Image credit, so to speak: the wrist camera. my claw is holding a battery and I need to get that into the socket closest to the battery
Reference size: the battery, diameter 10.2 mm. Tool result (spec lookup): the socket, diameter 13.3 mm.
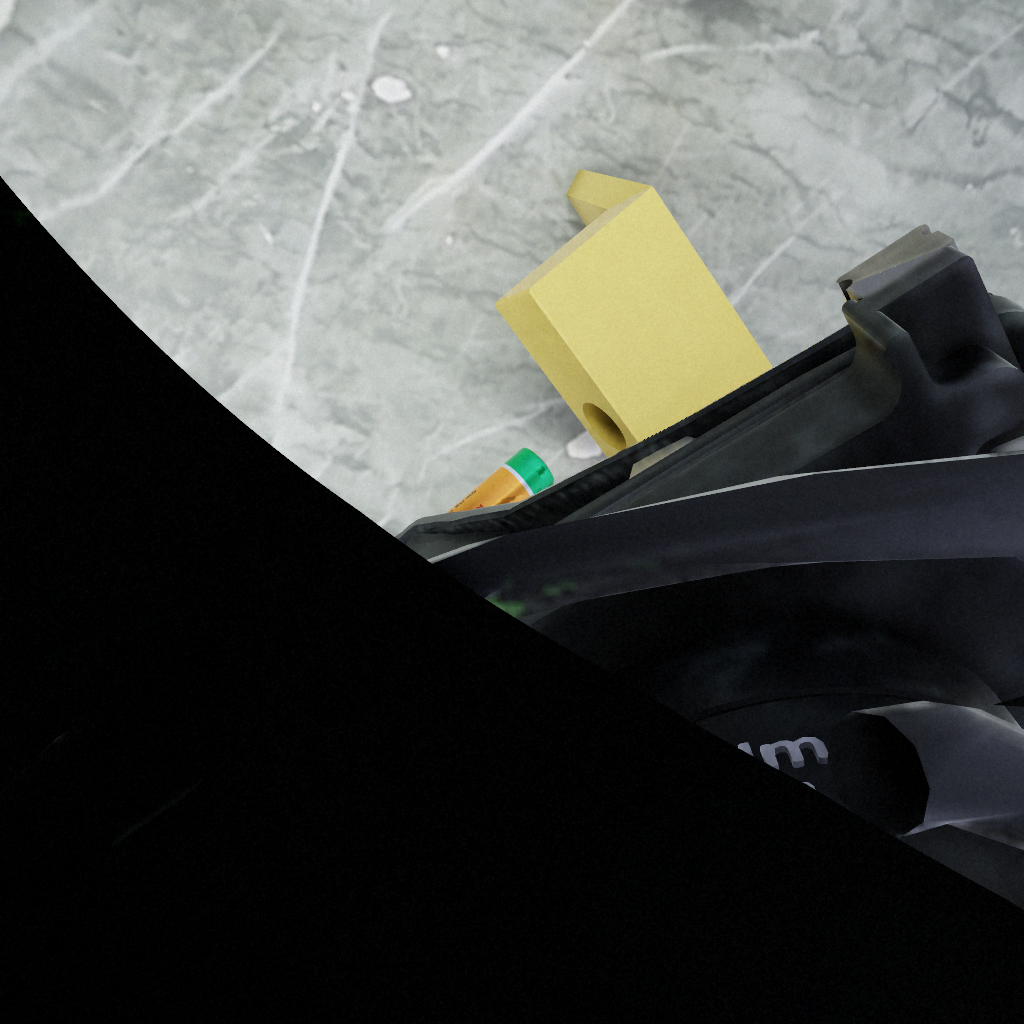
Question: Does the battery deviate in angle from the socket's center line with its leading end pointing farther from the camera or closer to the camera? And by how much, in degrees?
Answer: 0°
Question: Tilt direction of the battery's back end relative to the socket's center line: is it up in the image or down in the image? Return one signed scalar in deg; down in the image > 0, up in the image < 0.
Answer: -1
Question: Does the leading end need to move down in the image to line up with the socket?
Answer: Yes
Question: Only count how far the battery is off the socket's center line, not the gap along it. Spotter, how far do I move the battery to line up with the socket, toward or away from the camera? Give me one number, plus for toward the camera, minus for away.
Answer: -3.1 mm
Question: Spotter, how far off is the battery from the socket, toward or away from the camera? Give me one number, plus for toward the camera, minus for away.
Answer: +3.1 mm
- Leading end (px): (542, 461)
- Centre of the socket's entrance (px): (604, 426)
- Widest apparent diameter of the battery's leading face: 48 px
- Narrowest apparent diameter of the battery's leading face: 12 px
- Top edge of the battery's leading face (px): (527, 443)
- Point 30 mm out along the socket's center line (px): (502, 517)
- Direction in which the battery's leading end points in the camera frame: [0.74, -0.64, 0.20]
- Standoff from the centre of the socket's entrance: 16.3 mm
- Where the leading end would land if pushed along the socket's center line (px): (598, 412)
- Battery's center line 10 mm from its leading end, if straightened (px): (508, 492)
